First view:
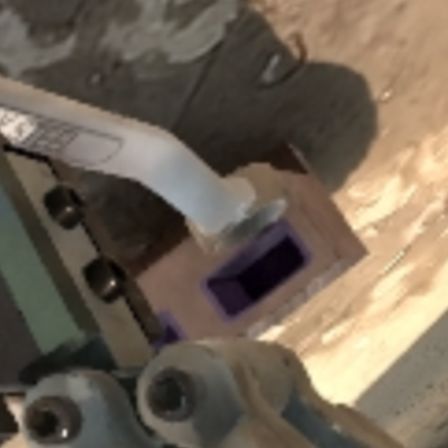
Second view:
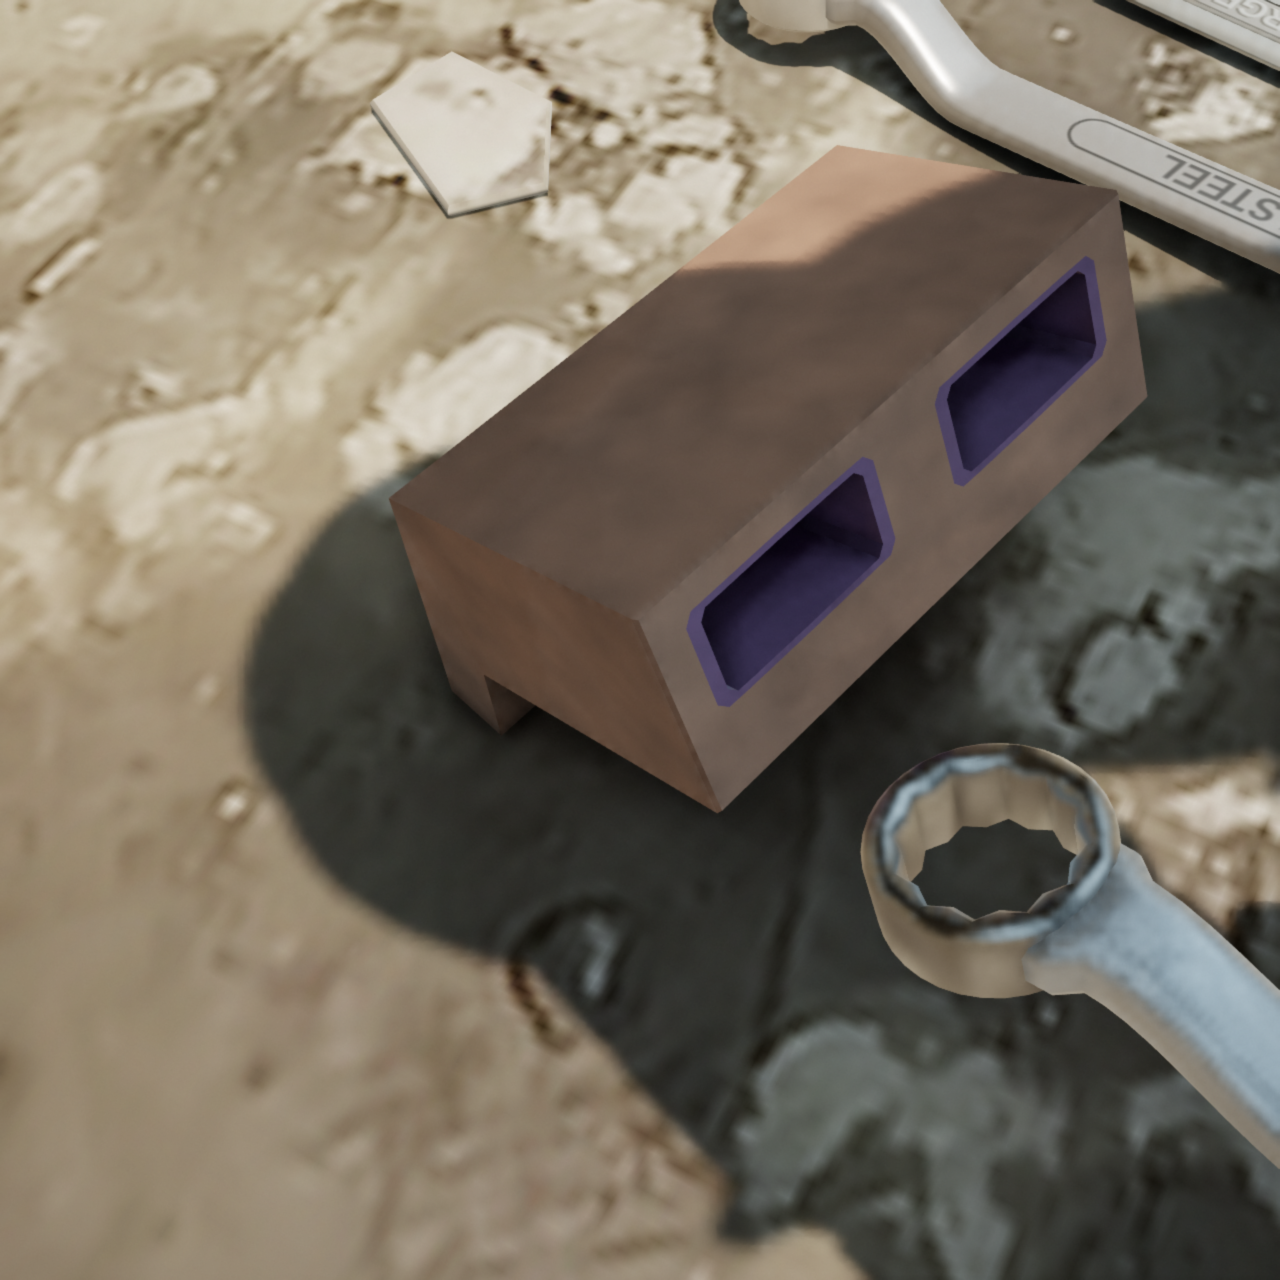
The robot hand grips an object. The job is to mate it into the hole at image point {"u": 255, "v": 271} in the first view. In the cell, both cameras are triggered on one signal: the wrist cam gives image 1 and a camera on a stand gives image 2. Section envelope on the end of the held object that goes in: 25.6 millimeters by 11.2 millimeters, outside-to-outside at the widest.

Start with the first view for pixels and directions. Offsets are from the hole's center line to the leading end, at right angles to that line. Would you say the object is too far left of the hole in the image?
No

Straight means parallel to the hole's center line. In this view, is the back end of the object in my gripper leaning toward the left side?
Yes

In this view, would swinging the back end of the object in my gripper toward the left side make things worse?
Yes

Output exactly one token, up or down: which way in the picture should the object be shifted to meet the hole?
down

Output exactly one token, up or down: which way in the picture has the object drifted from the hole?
up

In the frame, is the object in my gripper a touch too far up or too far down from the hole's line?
up

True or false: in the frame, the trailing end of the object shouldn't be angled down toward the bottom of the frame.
False
